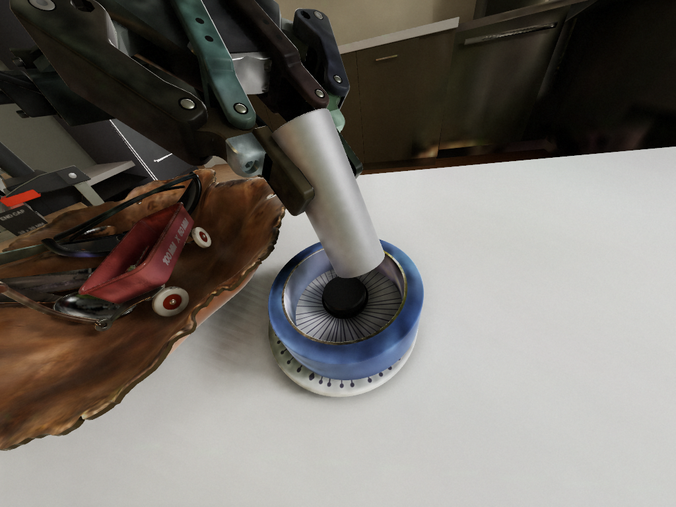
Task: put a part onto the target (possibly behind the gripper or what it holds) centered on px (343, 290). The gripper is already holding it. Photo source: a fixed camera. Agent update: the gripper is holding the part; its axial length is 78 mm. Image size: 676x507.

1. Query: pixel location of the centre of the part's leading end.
x=359, y=262

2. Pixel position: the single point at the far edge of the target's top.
x=341, y=274

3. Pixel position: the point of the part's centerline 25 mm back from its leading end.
x=343, y=225

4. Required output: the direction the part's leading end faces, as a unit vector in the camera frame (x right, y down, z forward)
[0.40, 0.84, 0.35]

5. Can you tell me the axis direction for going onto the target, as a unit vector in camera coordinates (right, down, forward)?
[0.17, 0.72, 0.67]

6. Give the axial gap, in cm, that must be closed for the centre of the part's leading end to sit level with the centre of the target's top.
2.50 cm

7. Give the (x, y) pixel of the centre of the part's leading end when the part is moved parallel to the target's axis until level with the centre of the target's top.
x=363, y=287

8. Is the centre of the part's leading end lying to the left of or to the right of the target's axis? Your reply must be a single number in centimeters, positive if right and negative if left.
1.36

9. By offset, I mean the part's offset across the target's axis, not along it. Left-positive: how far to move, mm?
13.6 mm

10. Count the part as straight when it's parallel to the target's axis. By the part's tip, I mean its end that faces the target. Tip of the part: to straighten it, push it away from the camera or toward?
Away

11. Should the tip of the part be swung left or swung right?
It should be swung left.

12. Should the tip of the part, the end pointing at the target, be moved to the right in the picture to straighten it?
No

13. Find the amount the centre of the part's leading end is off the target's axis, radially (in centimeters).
1.36 cm
